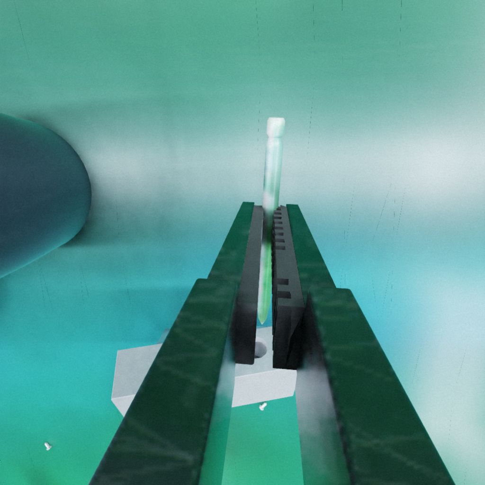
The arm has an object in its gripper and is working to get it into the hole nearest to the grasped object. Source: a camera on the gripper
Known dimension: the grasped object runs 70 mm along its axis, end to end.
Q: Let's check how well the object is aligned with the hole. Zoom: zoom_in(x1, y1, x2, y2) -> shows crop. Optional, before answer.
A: zoom_in(190, 240, 340, 390)
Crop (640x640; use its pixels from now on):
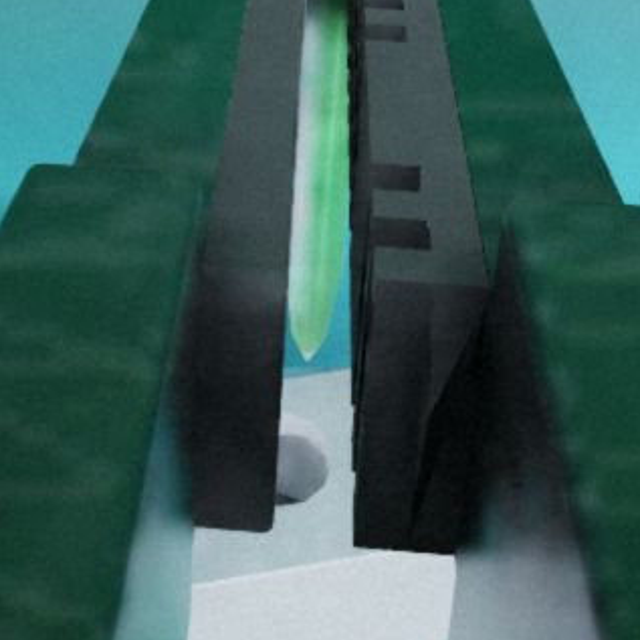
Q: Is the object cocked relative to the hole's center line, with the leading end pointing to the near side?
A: Yes
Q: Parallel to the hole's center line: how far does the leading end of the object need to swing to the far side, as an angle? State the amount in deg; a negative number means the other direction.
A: 17.4
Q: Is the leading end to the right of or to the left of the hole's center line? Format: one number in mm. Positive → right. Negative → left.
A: 1.6
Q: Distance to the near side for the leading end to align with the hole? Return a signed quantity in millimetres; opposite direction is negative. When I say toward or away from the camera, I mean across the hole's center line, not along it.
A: -0.2
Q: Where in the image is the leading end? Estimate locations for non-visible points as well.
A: (307, 362)
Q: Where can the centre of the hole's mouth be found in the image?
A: (281, 457)
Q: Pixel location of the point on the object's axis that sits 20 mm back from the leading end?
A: (321, 161)
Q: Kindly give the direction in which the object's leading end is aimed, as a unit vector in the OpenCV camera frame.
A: [-0.03, 0.90, 0.43]
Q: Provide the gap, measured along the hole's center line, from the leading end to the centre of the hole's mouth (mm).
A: 16.9 mm
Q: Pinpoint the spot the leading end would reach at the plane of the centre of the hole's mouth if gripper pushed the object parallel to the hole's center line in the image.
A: (298, 461)
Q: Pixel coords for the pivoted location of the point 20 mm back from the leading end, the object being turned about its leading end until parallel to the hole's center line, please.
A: (320, 214)
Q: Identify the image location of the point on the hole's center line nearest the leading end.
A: (288, 358)
